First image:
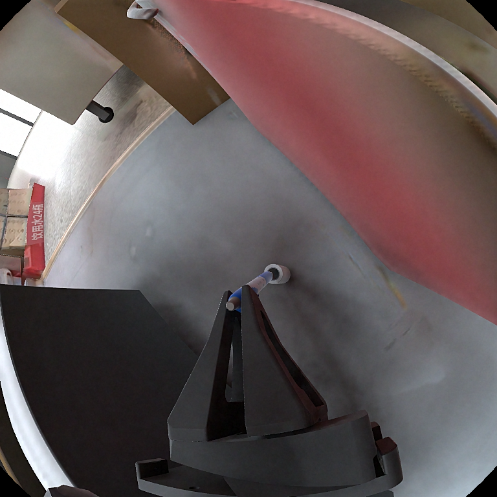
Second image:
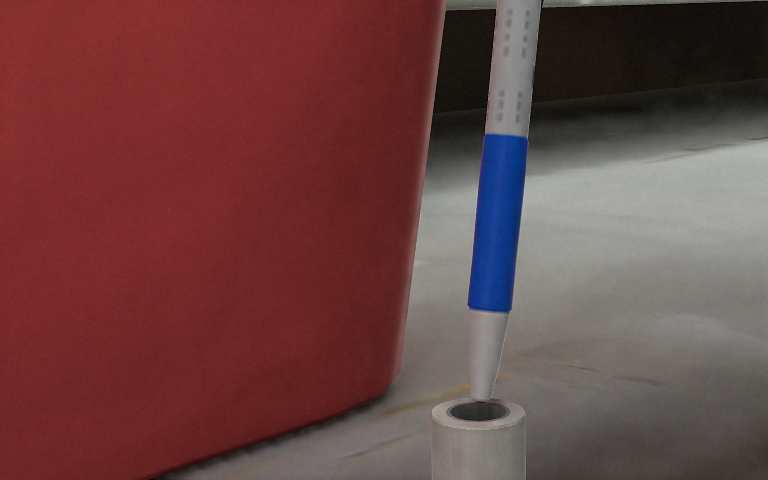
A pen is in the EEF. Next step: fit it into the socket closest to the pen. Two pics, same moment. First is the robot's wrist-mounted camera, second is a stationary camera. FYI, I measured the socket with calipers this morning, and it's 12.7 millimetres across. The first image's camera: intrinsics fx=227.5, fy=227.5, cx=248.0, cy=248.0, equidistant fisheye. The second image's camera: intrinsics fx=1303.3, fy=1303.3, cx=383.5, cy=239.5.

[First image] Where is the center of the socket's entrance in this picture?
[273, 273]

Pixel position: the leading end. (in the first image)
[270, 274]

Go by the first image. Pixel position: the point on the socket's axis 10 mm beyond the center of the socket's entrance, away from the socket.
[270, 273]

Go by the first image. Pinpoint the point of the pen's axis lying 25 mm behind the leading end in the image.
[266, 277]

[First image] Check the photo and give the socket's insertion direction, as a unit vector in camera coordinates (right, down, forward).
[0.38, 0.13, 0.92]

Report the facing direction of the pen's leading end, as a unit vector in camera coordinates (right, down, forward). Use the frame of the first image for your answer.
[0.23, -0.01, 0.97]

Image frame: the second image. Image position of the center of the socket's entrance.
[478, 411]

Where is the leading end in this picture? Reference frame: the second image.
[480, 400]

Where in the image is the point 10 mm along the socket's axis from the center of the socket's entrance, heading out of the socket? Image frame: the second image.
[477, 369]

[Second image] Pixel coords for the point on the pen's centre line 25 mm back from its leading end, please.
[491, 291]

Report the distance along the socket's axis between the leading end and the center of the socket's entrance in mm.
3 mm

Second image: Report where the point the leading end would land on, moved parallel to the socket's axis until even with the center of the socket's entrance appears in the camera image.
[480, 414]

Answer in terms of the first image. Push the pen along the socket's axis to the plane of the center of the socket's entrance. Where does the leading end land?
[271, 274]

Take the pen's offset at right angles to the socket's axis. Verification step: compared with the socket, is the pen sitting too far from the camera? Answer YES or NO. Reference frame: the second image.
NO

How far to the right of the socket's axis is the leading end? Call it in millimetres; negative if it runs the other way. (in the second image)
1

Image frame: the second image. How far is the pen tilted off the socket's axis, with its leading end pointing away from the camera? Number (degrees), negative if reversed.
-10

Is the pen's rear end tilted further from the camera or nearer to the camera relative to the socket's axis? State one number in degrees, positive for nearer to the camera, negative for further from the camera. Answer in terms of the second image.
-10

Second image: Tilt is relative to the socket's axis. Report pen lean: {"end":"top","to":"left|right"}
{"end":"top","to":"right"}

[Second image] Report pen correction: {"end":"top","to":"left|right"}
{"end":"top","to":"left"}

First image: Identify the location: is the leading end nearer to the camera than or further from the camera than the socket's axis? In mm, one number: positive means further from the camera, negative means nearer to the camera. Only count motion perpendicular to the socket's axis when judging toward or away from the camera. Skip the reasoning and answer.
2

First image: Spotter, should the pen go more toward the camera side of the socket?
Yes
